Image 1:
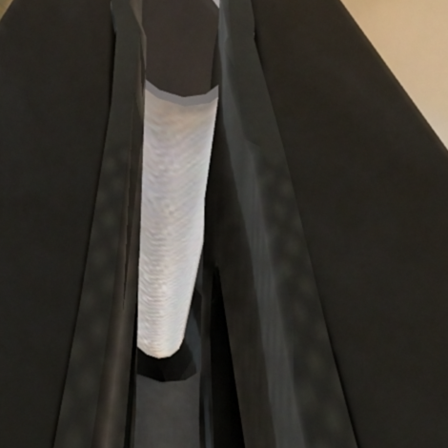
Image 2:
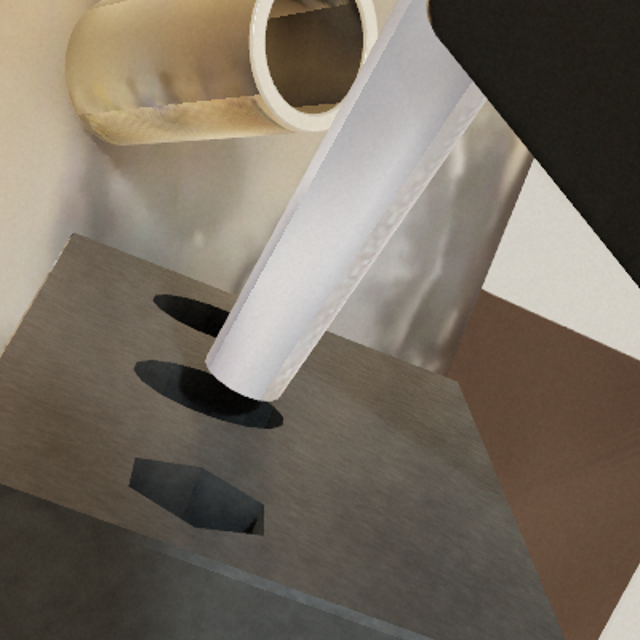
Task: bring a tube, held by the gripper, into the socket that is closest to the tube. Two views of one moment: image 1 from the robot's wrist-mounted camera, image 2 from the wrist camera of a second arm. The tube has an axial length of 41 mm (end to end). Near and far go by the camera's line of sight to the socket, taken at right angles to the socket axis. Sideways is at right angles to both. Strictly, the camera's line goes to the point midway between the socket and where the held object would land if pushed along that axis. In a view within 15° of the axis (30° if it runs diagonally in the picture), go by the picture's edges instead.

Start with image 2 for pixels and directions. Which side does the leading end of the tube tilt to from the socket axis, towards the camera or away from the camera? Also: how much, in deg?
17 deg away
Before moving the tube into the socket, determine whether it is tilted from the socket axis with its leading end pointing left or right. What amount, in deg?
9 deg left
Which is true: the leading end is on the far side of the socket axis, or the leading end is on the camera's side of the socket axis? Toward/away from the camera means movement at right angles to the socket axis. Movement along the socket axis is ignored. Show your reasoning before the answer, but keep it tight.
Image 2: leading end at (242, 378), socket at (209, 393)
Image 1: leading end at (154, 321), socket at (151, 315)
Let g be the gap along the axis, d the offset away from image 2's camera, and s the offset to the right in image 2
s ≈ 1.9 mm
In image 2 it looks 2.0 mm out along the axis: 0.96 g + 0.28 d = 2.0
In image 1 it looks 0.4 mm across the axis (right is positive): 0.81 d + 0.58 s = 0.4
Solving: g = 2.3 mm, d = -0.9 mm
Answer: camera's side
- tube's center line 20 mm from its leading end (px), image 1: (161, 215)
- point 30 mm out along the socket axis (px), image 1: (284, 70)
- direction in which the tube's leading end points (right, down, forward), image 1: [-0.04, 0.42, 0.91]
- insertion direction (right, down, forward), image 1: [-0.30, 0.58, 0.76]
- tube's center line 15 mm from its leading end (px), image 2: (345, 209)
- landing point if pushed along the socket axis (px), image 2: (231, 406)
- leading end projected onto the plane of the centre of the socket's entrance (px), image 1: (146, 336)
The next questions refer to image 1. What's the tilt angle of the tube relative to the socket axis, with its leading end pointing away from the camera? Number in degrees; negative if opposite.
18
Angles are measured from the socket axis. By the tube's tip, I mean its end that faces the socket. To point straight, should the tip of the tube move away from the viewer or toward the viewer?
toward
